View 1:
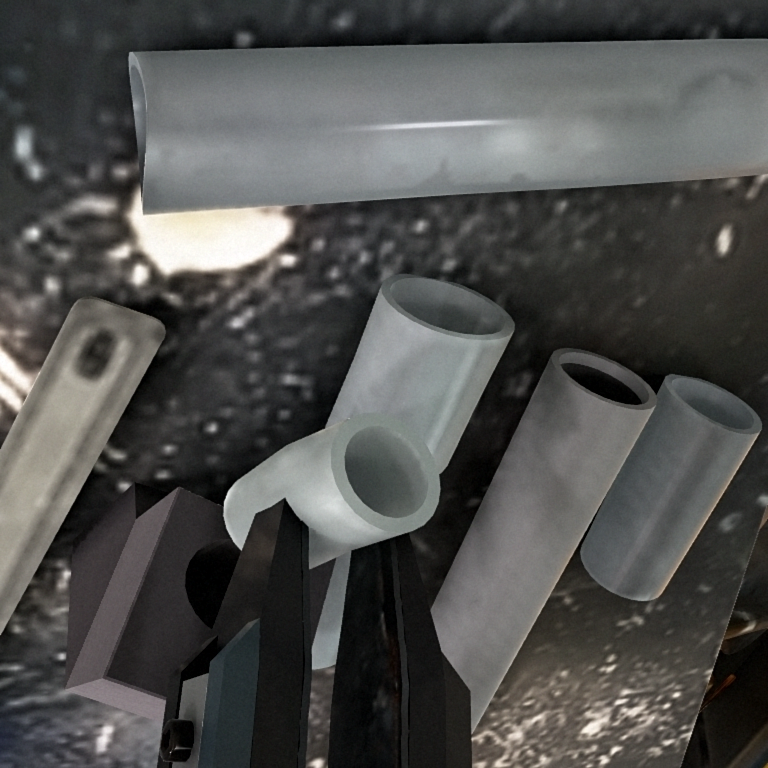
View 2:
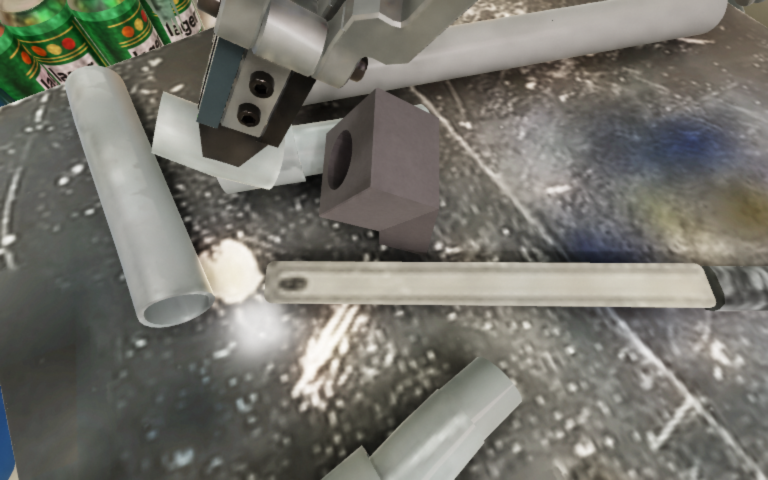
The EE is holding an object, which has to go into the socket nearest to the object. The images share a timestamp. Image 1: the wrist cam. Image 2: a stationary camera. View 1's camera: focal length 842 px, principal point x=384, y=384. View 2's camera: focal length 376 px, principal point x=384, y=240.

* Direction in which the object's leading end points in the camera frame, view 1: [-0.52, 0.33, 0.79]
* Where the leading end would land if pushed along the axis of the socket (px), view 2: x=329, y=177
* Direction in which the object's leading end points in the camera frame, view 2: [0.80, 0.20, 0.57]
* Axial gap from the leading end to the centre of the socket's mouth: 22 mm
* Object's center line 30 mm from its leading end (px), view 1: x=364, y=481
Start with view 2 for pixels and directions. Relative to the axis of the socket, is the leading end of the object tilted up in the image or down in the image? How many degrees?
Down, 1°
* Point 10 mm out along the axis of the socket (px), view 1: x=262, y=581
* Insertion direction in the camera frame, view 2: [0.81, 0.19, 0.55]
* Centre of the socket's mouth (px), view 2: x=339, y=159
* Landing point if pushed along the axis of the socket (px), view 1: x=232, y=546
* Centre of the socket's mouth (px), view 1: x=241, y=589
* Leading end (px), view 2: x=275, y=160
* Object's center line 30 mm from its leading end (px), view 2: x=182, y=130
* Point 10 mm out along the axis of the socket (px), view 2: x=315, y=151
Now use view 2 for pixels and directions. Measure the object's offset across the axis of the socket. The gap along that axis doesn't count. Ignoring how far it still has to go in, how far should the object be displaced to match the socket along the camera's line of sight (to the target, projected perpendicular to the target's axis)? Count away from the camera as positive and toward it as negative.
-4 mm
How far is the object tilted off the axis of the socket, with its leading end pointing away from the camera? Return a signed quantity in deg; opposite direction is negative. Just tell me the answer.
+1
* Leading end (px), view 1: x=279, y=521
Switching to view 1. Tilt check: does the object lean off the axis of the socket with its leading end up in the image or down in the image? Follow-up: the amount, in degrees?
Up, 1°
